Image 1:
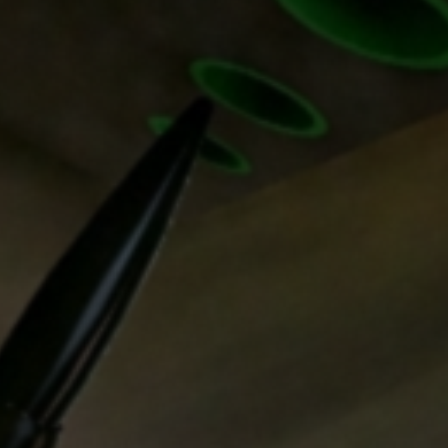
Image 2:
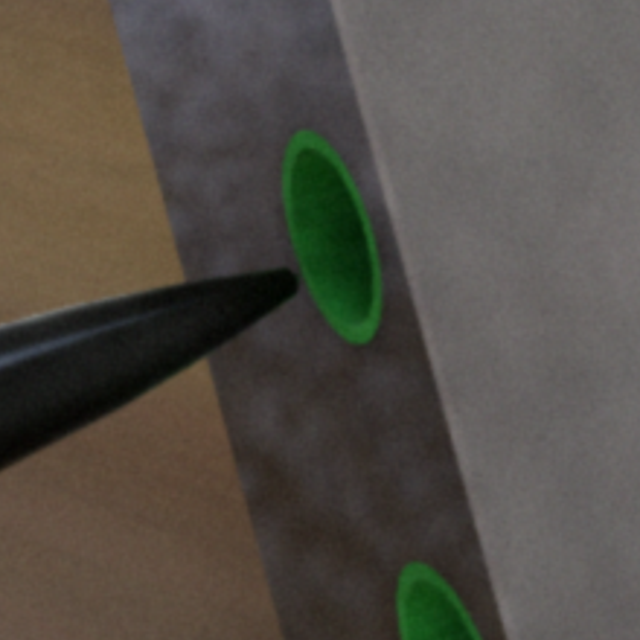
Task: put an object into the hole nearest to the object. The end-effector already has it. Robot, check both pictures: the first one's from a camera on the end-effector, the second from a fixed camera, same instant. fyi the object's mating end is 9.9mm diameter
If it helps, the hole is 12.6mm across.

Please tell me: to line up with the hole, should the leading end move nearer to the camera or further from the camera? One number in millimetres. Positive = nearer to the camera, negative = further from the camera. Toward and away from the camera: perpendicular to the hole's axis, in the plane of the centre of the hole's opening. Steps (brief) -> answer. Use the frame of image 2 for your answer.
Image 2: leading end at [298, 278], hole at [330, 237]
Image 1: leading end at [209, 96], hole at [256, 99]
Let g be the gap along the axis, d the offset away from image 2's camera, and s the offset downward in image 2
s ≈ 2.1 mm
In image 2 it looks 2.9 mm out along the axis: 0.93 g + 0.36 d = 2.9
In image 1 it looks -4.4 mm across the axis (right is positive): -1.0 d - 0.07 s = -4.4
Solving: g = 1.5 mm, d = 4.3 mm
Final answer: 4.3
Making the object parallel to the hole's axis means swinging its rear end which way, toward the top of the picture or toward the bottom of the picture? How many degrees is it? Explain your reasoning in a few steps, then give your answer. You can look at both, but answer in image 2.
Leading end at [298, 278]
10 mm back along its center line: [169, 329]
If it were straight, that would be at [167, 317]
The difference has a component of 12.1 px toward the bottom of the picture
At about 14.67 px/mm, that's 12.1 / 14.67 = 0.8 mm
Its rear end leans asin(0.8 / 10) = 5° that way, so its leading end points toward the top of the picture
Final answer: 5° up
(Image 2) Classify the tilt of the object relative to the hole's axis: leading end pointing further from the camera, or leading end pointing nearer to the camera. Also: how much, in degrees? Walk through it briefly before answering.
If it were straight, the object would be seen about 70° from end-on
It's seen about 73° from end-on
Its rear end leans 73 - 70 = 3° further from the camera, so its leading end points nearer to the camera
Final answer: 3° nearer
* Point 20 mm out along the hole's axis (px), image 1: [162, 270]
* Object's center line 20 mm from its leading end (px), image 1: [108, 259]
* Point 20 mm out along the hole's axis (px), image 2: [55, 317]
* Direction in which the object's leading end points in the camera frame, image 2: [0.90, -0.33, 0.28]
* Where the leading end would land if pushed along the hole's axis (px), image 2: [317, 272]
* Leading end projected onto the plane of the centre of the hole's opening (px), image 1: [215, 84]
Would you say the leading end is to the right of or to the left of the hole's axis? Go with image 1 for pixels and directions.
Left
